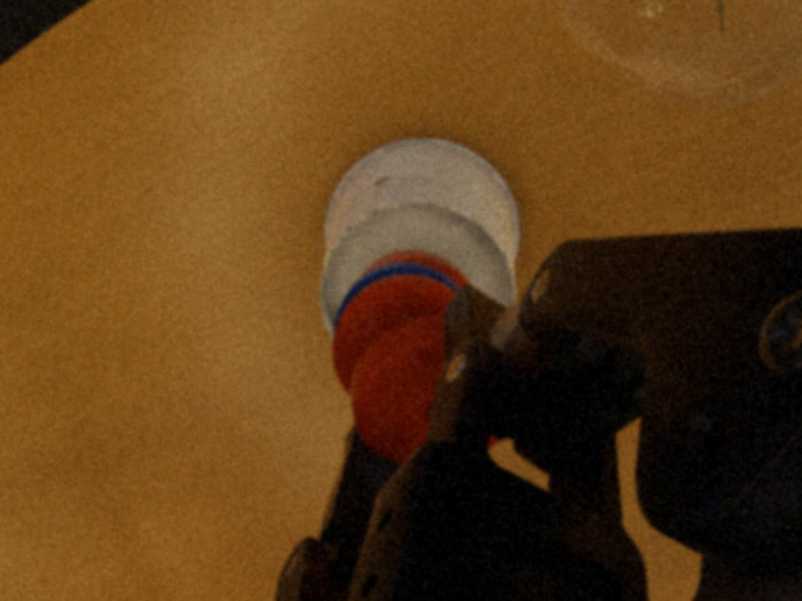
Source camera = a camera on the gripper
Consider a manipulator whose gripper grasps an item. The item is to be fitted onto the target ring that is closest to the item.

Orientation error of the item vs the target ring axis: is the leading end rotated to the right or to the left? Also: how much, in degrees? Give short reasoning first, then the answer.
Leading end at (433, 382)
10 mm back along its center line: (443, 411)
If it were straight, that would be at (433, 401)
The difference has a component of 10.0 px to the right
At about 4.78 px/mm, that's 10.0 / 4.78 = 2.1 mm
Its rear end leans asin(2.1 / 10) = 12° that way, so its leading end points to the left
Answer: left, 12°
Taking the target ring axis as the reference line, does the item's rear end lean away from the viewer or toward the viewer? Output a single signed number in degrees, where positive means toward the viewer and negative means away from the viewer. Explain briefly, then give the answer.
Leading end at (433, 382)
10 mm back along its center line: (443, 411)
If it were straight, that would be at (433, 401)
The difference has a component of 10.2 px away from the viewer
At about 4.27 px/mm, that's 10.2 / 4.27 = 2.4 mm
Its rear end leans asin(2.4 / 10) = 14° that way, so its leading end points toward the viewer
Answer: -14
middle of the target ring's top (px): (407, 356)
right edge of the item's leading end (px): (513, 375)
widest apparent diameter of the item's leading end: 167 px
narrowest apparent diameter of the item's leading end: 128 px
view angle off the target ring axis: 22°
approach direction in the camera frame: [-0.03, -0.25, 0.97]
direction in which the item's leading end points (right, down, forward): [-0.23, -0.48, 0.85]
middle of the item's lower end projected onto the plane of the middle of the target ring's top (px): (433, 357)
